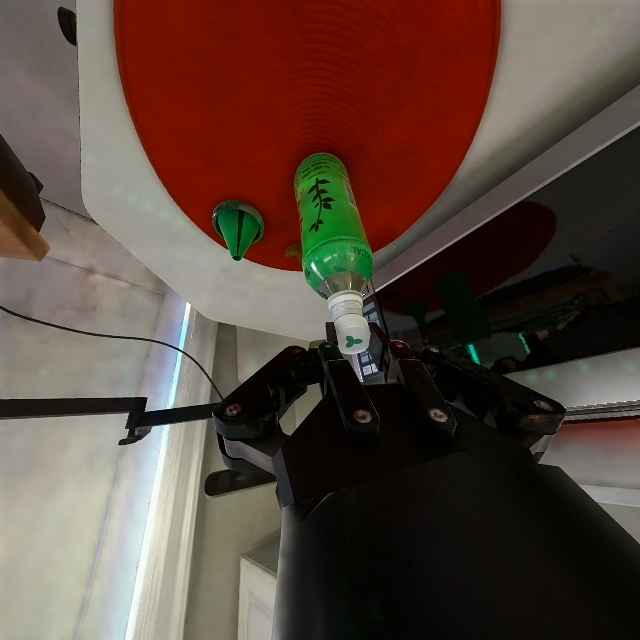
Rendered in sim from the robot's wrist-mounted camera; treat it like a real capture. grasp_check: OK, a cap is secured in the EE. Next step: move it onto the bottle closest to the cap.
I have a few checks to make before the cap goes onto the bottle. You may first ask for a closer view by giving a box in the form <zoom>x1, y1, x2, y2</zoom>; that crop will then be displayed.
<zoom>300, 280, 400, 380</zoom>
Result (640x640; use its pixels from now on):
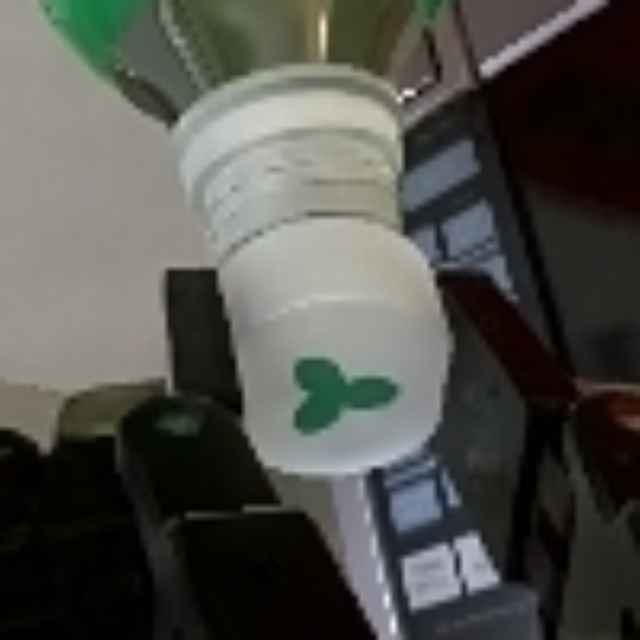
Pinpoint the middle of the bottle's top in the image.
(310, 257)
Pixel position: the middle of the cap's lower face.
(319, 307)
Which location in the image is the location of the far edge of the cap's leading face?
(336, 390)
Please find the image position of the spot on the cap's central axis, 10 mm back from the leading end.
(330, 359)
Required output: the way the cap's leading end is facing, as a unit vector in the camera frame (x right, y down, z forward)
[-0.02, -0.61, 0.79]
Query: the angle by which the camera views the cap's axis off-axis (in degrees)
40.7
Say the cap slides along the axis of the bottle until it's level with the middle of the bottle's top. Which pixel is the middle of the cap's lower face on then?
(308, 251)
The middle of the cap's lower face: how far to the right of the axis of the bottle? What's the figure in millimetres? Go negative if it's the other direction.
-0.1
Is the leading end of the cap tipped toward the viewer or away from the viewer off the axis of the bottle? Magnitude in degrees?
26.5° away
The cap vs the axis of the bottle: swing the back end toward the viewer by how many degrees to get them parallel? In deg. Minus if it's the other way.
-26.5
